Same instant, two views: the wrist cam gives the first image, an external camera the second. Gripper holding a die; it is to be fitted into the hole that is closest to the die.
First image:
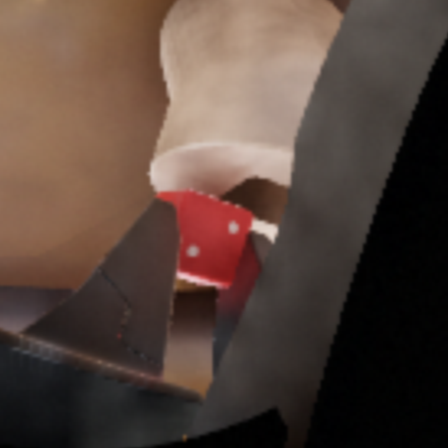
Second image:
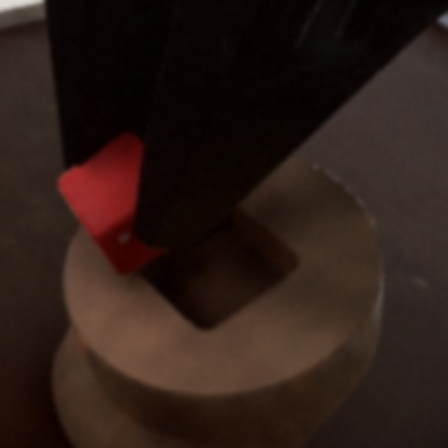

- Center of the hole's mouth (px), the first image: (279, 206)
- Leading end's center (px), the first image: (205, 200)
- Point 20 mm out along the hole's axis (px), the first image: (255, 314)
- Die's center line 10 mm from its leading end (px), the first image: (189, 254)
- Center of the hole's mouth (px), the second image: (213, 261)
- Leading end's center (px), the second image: (139, 227)
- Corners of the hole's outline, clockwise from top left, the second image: (125, 260), (221, 193), (307, 261), (203, 336)
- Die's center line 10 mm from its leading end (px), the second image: (119, 195)
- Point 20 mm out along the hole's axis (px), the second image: (197, 175)
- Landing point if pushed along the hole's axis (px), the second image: (141, 234)
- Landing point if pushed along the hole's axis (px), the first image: (208, 191)

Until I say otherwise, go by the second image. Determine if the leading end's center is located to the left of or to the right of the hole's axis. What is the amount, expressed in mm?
Left, 10 mm

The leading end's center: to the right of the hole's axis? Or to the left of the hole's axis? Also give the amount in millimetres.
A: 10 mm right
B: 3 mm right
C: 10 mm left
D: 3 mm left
C

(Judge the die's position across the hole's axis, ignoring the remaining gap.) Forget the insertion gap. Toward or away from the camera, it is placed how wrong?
Too far away from the camera

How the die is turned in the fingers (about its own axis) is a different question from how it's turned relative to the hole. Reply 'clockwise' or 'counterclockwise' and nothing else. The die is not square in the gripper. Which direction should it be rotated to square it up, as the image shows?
counterclockwise

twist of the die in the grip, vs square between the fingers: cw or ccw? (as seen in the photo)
cw

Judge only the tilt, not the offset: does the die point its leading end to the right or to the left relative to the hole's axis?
Right

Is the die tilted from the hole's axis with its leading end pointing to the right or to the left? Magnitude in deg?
Right, 9°

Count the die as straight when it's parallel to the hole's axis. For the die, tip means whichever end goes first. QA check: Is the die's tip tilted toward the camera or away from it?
The tip is tilted 6° away from the camera.

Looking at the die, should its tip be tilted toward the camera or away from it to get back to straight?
toward

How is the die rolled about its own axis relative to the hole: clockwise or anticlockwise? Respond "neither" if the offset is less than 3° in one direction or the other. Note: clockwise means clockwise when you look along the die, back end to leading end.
Clockwise

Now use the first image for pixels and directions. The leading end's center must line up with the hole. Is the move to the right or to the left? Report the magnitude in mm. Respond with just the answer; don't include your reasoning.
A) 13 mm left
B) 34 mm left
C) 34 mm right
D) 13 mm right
D

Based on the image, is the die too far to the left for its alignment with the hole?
Yes
